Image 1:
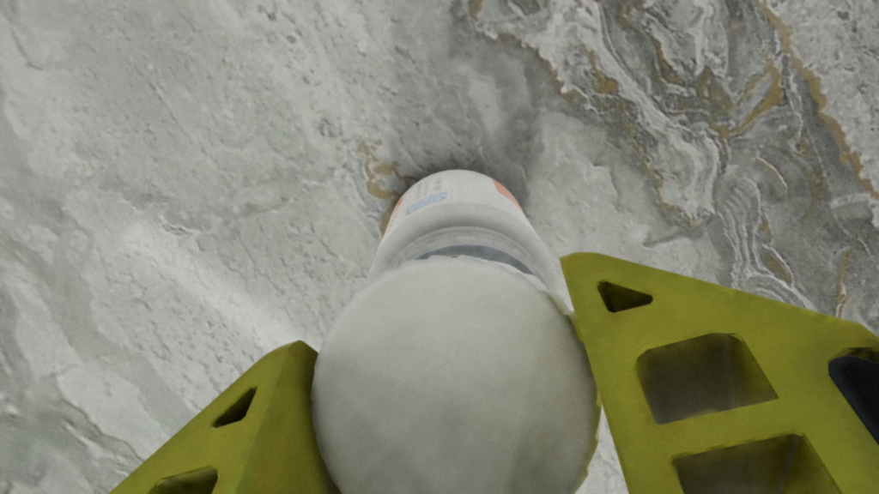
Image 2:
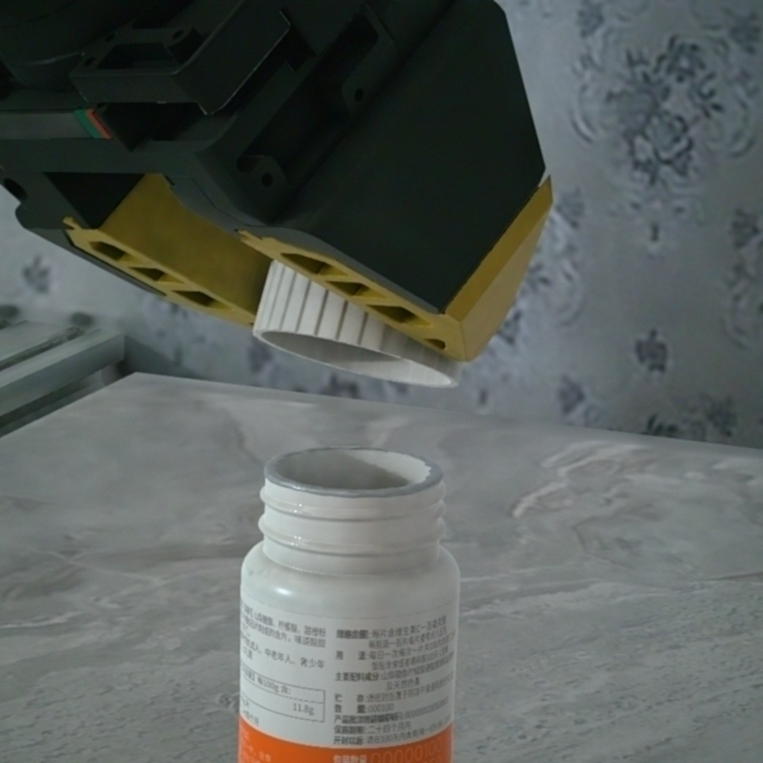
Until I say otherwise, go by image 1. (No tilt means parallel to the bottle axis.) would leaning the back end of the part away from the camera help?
yes
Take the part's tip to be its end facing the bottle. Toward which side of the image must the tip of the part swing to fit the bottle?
Left
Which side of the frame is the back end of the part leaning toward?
Left
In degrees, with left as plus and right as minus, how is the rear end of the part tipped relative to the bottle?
+13°
